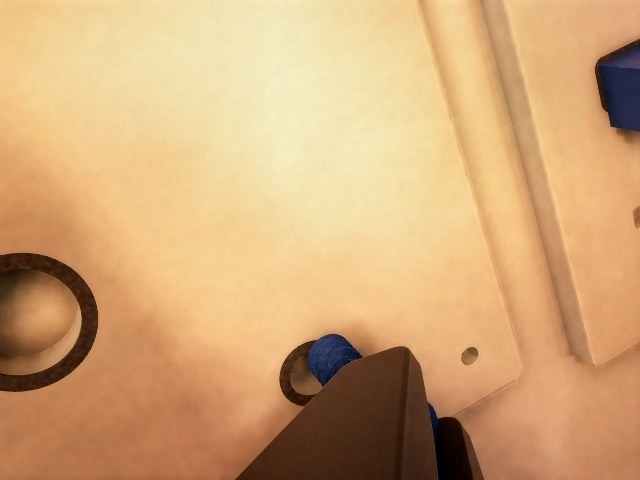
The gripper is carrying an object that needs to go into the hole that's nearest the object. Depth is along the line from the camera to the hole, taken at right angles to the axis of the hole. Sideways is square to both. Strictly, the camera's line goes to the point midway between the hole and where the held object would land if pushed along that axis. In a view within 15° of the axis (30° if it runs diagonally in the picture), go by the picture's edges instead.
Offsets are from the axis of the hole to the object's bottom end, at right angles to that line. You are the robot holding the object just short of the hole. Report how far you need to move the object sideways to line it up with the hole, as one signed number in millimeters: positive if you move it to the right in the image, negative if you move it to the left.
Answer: -4.1 mm
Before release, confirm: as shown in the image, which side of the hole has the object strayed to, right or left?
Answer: Right
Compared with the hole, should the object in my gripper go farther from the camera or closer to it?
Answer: It should go farther from the camera.
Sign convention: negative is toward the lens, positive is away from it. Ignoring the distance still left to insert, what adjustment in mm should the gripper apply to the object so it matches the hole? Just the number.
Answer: 1.6
